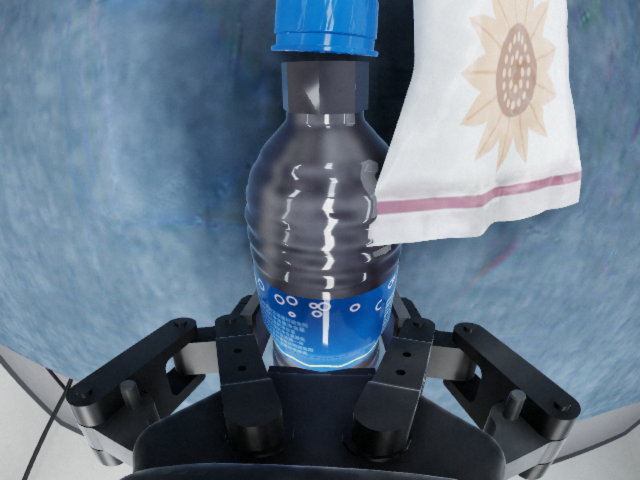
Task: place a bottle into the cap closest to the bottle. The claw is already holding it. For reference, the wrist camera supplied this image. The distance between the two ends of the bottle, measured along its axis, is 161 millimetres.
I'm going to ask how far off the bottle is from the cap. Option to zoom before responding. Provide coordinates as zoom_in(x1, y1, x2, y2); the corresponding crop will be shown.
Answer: zoom_in(170, 30, 440, 300)
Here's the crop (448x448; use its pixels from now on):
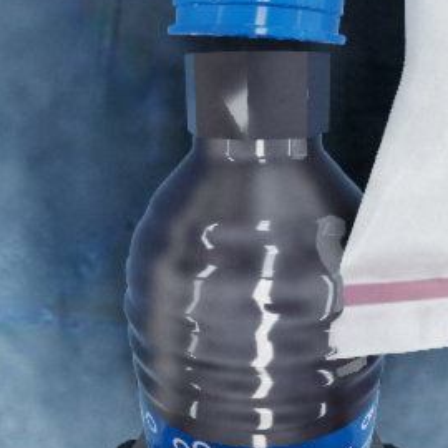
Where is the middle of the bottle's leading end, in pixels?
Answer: (256, 51)
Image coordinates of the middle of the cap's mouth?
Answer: (256, 36)
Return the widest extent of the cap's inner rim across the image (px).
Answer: 136
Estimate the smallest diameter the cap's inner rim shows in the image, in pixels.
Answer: 3
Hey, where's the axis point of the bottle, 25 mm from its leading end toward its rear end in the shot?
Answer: (257, 181)
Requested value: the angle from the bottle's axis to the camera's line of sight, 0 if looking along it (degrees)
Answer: 89
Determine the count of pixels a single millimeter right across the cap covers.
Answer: 5.4
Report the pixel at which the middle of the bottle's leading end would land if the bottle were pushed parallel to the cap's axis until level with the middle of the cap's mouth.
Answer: (257, 36)
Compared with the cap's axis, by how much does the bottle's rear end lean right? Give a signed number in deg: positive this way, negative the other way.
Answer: 4
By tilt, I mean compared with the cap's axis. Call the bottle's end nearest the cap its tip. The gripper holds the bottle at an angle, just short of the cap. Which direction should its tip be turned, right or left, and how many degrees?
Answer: Right, 4 degrees
